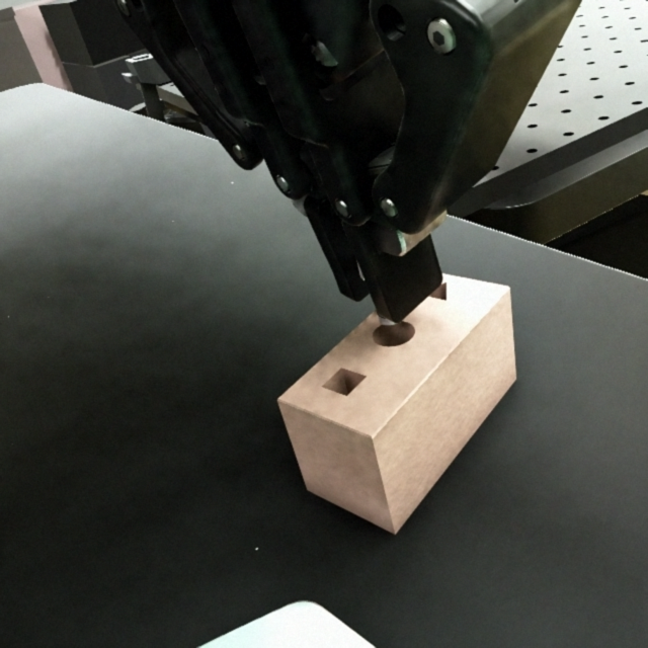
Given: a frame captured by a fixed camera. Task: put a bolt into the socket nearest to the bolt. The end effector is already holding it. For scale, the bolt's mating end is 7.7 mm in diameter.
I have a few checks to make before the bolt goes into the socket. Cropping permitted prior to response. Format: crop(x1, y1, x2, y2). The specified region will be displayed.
crop(350, 270, 460, 380)
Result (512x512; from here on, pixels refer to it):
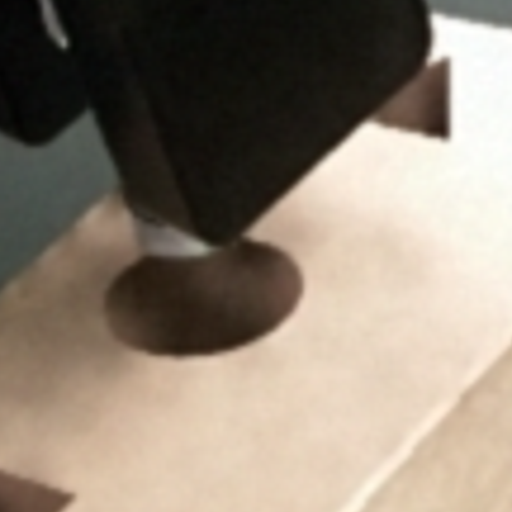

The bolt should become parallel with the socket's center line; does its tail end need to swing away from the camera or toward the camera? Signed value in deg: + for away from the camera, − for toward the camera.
3

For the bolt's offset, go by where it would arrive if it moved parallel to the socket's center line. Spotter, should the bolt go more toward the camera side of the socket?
Yes

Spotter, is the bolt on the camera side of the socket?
No

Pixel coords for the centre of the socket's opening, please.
(202, 296)

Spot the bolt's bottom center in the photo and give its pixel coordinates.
(189, 220)

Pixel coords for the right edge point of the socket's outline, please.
(303, 276)

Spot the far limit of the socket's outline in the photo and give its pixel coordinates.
(191, 240)

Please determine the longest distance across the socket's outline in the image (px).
206 px

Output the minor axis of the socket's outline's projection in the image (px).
117 px

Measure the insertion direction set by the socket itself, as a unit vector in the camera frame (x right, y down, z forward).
[0.21, 0.81, 0.54]

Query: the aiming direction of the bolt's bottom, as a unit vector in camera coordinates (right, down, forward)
[0.22, 0.78, 0.58]

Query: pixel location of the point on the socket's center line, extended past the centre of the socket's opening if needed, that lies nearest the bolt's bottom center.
(198, 275)

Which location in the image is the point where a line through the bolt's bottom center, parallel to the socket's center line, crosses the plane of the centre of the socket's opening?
(193, 241)

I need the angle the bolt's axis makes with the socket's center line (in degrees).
3°

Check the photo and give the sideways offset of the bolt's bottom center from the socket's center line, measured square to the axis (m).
0.0064 m
